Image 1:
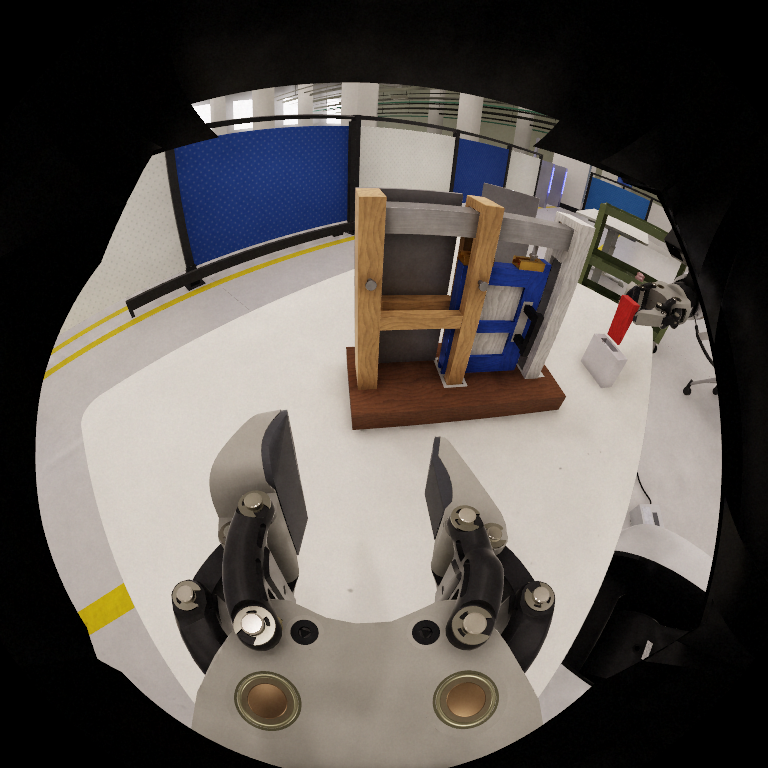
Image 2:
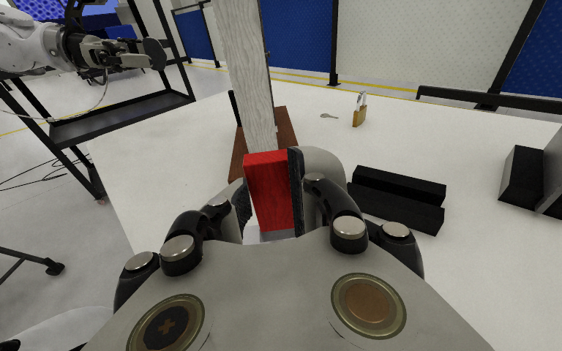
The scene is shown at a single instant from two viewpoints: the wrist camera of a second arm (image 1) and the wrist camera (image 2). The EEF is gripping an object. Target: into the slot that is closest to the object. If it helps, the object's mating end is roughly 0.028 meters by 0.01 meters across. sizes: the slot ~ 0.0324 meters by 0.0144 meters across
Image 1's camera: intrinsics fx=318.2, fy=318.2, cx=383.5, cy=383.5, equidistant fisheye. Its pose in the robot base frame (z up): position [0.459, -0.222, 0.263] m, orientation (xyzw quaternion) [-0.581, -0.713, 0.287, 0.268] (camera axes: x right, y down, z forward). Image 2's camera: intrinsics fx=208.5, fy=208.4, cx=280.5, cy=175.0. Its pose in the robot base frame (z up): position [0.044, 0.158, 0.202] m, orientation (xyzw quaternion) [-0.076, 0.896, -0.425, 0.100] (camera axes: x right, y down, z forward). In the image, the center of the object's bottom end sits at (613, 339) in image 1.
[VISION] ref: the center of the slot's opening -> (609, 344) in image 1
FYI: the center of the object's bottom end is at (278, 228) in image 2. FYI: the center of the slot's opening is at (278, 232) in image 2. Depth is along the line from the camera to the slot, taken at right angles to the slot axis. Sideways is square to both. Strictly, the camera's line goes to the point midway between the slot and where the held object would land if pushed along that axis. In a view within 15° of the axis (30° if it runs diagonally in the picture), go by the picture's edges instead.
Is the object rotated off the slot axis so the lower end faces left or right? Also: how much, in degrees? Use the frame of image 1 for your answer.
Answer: right, 1°
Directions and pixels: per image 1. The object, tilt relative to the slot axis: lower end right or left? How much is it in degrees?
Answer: right, 1°
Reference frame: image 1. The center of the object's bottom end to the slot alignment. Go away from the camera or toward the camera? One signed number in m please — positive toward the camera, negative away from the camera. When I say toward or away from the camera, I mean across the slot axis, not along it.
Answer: +0.0026
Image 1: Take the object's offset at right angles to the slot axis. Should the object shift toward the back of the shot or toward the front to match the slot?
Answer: Toward the front
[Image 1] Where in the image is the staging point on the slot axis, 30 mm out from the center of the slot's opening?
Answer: (618, 328)
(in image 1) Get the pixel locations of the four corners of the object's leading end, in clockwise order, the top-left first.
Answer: (606, 333), (609, 333), (619, 345), (617, 345)
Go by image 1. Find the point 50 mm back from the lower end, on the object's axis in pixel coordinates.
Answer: (626, 310)
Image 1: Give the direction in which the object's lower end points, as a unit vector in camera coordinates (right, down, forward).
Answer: [-0.02, 0.73, 0.69]
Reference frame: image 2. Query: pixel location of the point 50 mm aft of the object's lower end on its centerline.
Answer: (269, 179)
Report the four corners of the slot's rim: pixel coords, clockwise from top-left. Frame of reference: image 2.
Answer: (259, 228), (296, 223), (298, 236), (259, 242)
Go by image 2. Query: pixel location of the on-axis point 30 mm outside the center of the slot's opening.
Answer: (273, 208)
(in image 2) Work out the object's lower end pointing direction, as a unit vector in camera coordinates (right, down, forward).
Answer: [0.11, 0.80, 0.60]
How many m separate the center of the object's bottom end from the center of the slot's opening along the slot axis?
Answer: 0.0093 m
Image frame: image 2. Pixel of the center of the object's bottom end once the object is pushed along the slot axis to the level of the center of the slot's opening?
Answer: (279, 235)
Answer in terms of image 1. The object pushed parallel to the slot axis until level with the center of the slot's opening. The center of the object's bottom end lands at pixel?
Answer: (610, 344)
